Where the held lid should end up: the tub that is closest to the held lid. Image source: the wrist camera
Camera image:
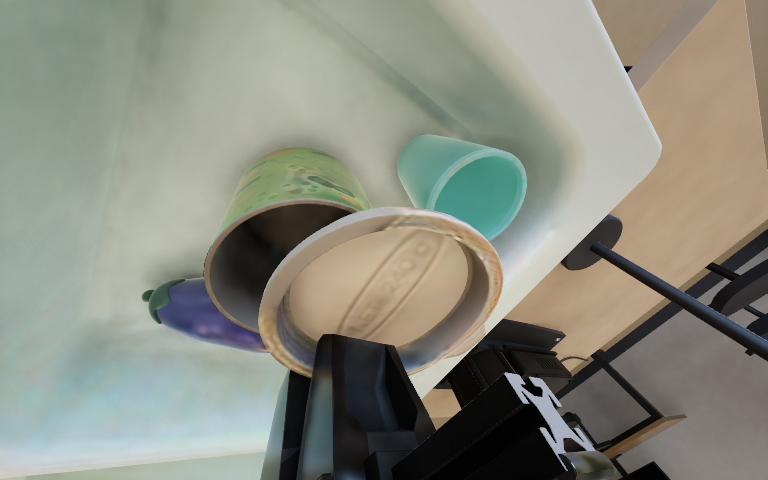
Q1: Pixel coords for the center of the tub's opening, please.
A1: (309, 280)
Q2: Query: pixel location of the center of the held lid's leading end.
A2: (382, 293)
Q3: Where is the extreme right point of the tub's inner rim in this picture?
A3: (390, 260)
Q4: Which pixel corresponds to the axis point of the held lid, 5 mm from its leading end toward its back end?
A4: (386, 306)
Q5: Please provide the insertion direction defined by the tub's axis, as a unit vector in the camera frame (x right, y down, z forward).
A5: [-0.28, -0.55, 0.79]
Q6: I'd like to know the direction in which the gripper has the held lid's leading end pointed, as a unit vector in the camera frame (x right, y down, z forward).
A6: [-0.19, -0.56, 0.80]
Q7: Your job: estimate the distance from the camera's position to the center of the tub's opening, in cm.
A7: 9.3 cm
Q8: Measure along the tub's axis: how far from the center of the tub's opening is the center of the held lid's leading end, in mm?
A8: 18.8 mm
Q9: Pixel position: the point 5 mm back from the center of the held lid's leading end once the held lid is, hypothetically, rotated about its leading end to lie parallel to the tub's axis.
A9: (387, 306)
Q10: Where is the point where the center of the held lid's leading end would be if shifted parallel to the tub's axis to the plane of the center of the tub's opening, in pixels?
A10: (368, 255)
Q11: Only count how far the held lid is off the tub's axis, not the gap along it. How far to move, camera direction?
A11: 4.9 mm away from the camera.
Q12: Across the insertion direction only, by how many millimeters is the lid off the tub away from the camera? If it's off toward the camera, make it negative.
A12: -4.9 mm
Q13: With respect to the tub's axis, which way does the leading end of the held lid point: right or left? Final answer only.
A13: Right
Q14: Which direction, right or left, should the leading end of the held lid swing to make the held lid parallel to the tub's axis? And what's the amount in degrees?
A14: Left, 5.5 degrees
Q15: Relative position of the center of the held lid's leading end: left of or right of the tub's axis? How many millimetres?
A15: Right, 21.5 mm
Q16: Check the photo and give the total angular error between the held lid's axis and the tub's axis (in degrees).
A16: 5.5 degrees
